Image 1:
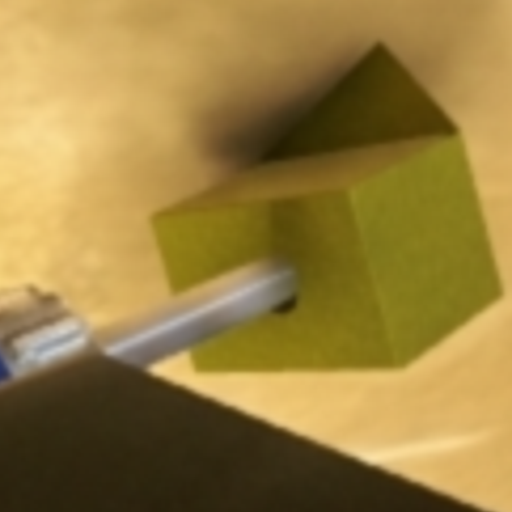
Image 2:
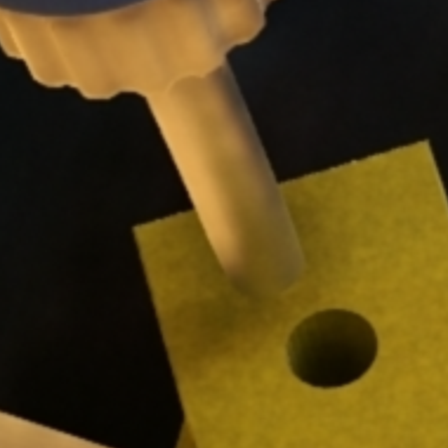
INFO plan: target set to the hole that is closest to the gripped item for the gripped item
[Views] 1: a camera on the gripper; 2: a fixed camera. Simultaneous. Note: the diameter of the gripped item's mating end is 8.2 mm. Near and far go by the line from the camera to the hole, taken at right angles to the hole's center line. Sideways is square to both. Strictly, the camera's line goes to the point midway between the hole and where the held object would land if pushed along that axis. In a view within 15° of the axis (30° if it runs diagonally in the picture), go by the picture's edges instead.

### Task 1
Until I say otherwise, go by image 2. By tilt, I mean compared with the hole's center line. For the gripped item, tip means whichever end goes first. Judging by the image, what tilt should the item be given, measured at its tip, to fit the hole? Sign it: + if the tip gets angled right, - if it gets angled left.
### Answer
-3°
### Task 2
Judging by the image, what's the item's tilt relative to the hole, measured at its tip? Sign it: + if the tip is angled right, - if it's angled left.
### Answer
3°
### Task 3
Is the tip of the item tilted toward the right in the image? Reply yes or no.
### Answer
yes
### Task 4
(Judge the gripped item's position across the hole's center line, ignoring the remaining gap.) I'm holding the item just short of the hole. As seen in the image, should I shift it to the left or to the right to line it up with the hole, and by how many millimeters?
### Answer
To the right, 4.1 mm
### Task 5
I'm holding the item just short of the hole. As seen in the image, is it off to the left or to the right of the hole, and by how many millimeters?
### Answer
To the left, 4.1 mm
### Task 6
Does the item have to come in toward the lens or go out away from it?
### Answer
in
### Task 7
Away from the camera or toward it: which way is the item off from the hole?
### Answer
away
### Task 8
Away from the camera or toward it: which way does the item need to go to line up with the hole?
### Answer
toward
